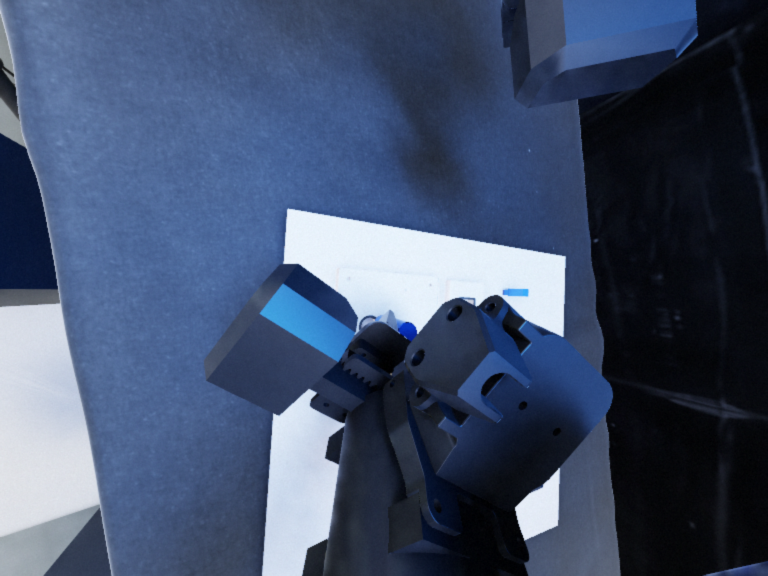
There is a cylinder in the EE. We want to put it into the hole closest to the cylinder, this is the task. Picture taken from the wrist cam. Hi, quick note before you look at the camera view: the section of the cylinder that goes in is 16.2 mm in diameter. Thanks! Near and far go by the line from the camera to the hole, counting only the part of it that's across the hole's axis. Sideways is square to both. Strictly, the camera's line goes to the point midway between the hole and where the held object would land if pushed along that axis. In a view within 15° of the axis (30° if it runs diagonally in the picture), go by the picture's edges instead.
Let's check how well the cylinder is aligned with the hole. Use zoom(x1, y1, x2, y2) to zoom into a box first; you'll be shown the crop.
zoom(310, 260, 410, 360)
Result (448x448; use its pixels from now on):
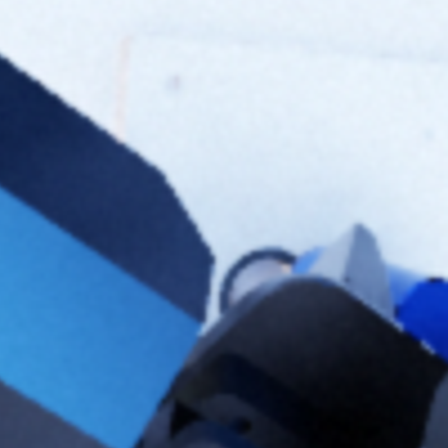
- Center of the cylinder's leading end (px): [323, 285]
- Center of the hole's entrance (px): [267, 298]
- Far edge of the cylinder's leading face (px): [357, 297]
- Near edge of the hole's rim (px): [231, 286]
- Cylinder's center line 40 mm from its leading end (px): [409, 317]
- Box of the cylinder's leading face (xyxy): [285, 245, 360, 325]
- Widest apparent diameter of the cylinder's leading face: 81 px
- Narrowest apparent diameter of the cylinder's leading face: 73 px
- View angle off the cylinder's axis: 23°
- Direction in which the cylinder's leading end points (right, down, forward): [-0.37, 0.00, 0.93]
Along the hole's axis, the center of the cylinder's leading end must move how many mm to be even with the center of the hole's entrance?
Can't tell exactly at this size: probably 14 to 40 mm. A closer look would settle it.
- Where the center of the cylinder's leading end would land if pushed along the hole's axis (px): [289, 275]
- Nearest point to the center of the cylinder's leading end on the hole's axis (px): [299, 310]
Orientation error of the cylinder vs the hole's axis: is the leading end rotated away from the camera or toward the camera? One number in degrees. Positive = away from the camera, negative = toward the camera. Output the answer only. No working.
0
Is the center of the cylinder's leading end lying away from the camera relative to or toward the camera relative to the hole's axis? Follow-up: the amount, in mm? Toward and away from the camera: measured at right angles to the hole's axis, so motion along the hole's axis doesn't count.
Away, 3 mm
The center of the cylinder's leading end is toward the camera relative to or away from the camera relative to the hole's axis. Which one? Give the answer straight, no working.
Away
